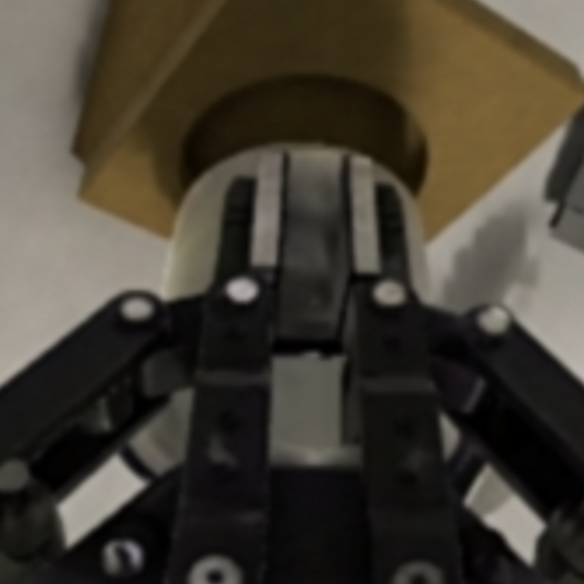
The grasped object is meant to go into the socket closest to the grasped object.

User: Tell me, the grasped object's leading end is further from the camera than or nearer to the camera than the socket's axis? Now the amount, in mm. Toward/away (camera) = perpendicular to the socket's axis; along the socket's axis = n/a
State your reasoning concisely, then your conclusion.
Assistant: Leading end at (299, 232), socket at (303, 172)
Gap along the axis ≈ 9.8 mm
Pushed straight in, it lands at (298, 210)
Its miss has a component of 38.1 px further from the camera
Scale that way ≈ 2.09 px/mm
Offset = 38.1 / 2.09 = 18.2 mm
Answer: Further, 18.2 mm

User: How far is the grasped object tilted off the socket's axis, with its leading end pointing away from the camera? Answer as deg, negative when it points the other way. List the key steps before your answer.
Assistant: Leading end at (299, 232)
50 mm back along its center line: (294, 354)
If it were straight, that would be at (303, 362)
The difference has a component of 8.1 px nearer to the camera
At about 1.8 px/mm, that's 8.1 / 1.8 = 4.5 mm
Its back end leans asin(4.5 / 50) = 5° that way, so its leading end points further from the camera
Answer: 5
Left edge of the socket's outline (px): (178, 176)
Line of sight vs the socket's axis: 45 degrees
